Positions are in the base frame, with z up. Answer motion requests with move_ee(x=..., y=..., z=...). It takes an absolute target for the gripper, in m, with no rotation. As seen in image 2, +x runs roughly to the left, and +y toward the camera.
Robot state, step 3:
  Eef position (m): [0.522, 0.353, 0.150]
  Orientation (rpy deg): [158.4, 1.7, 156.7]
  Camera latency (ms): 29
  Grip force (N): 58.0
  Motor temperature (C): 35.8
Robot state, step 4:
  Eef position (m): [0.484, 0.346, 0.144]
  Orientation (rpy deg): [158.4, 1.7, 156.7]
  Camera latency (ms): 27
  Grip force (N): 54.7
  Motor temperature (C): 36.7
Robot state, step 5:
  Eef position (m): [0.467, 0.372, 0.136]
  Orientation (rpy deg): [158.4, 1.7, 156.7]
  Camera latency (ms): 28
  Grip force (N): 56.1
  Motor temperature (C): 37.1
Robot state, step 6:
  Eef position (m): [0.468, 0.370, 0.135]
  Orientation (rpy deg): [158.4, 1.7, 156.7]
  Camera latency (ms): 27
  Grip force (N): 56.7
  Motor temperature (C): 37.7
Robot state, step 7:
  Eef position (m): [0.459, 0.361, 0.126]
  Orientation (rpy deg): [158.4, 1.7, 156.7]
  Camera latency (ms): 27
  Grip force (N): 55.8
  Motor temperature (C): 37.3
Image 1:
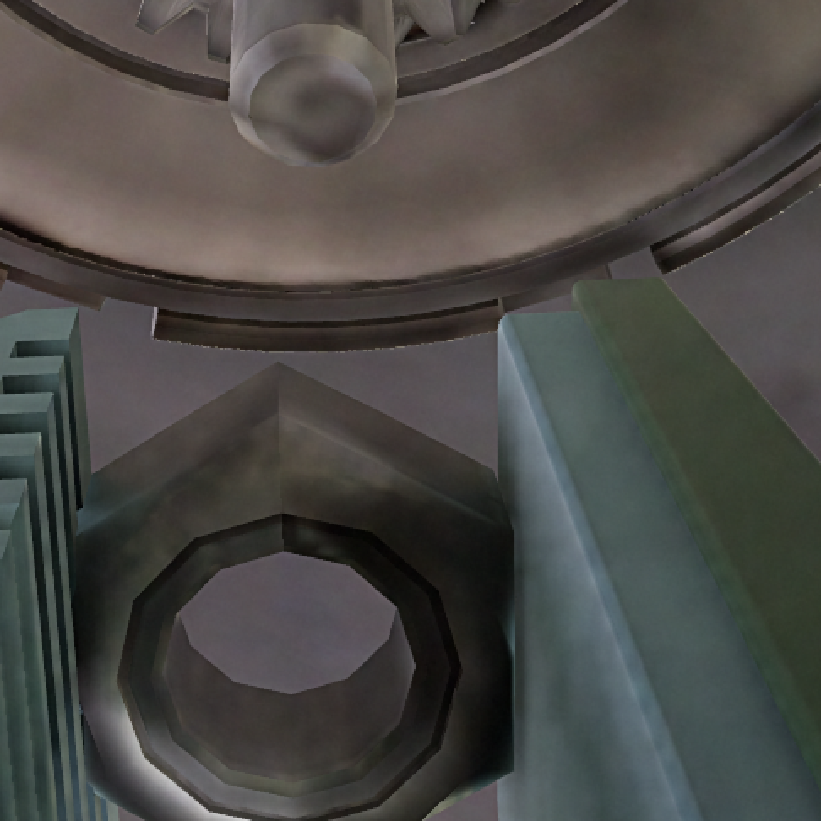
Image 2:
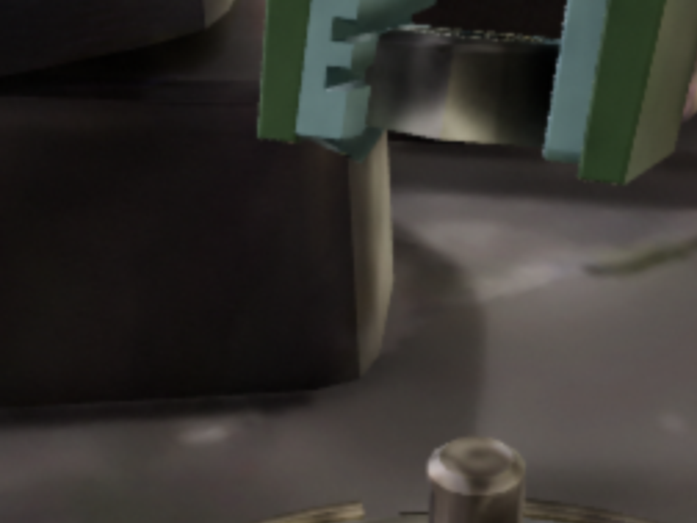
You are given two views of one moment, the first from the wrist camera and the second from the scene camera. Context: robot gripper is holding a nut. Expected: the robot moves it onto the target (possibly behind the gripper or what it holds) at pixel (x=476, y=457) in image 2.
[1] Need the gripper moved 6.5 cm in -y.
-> move_ee(x=0.459, y=0.296, z=0.126)
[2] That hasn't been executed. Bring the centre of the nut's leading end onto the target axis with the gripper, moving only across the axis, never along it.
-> move_ee(x=0.458, y=0.361, z=0.126)
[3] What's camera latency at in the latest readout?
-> 27 ms
